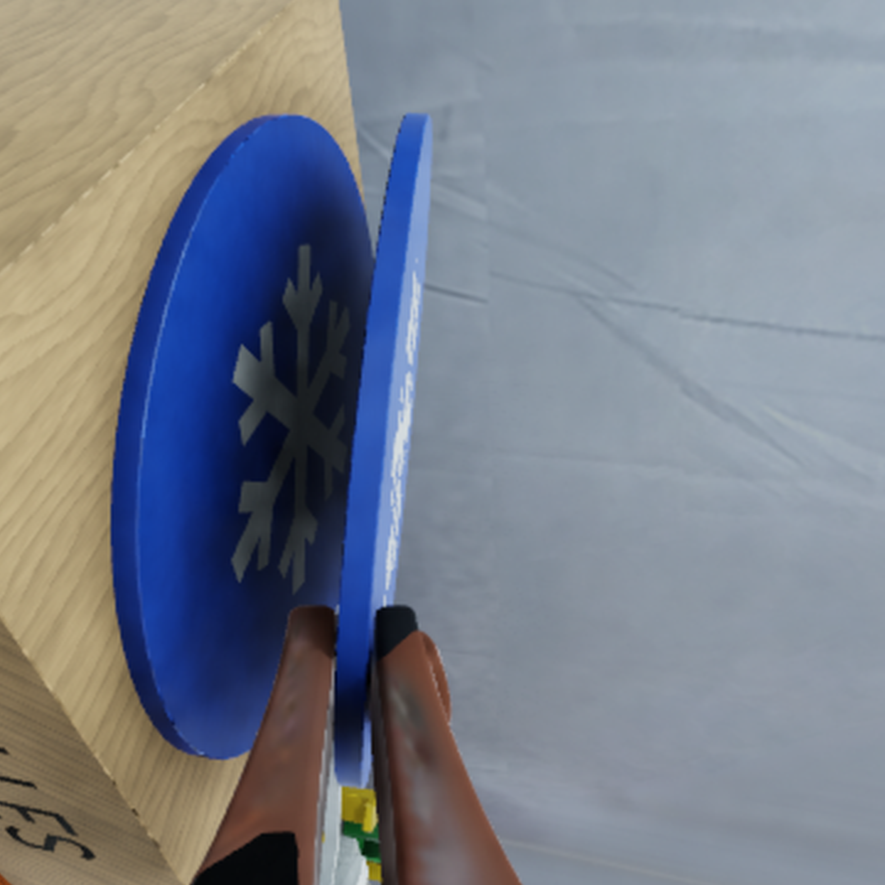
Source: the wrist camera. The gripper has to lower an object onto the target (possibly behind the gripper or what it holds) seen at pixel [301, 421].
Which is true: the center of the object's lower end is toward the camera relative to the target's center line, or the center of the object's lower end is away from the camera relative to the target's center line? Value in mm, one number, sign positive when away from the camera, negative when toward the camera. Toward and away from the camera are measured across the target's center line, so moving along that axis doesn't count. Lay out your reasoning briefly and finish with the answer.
Leading end at [383, 428], target at [301, 421]
Gap along the axis ≈ 21.4 mm
Pushed straight on, it lands at [299, 420]
Its miss has a component of 2.5 px toward the camera
Scale that way ≈ 1.34 px/mm
Offset = 2.5 / 1.34 = 1.9 mm
Answer: -1.9

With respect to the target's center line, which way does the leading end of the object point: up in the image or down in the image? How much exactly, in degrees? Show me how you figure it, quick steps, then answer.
Leading end at [383, 428]
10 mm back along its center line: [424, 432]
If it were straight, that would be at [423, 432]
The difference has a component of 0.1 px down in the image
At about 4.21 px/mm, that's 0.1 / 4.21 = 0.0 mm
Its rear end leans asin(0.0 / 10) = 0° that way
Answer: 0 degrees

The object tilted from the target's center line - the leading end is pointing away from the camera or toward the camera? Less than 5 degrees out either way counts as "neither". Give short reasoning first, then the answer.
If it were straight, the object would be seen about 77° from end-on
It's seen about 87° from end-on
Its rear end leans 87 - 77 = 10° away from the camera, so its leading end points toward the camera
Answer: Toward
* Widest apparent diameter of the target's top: 648 px
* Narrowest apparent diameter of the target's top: 228 px
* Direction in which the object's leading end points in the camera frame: [-1.00, -0.09, 0.04]
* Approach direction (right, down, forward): [-0.98, -0.06, 0.21]
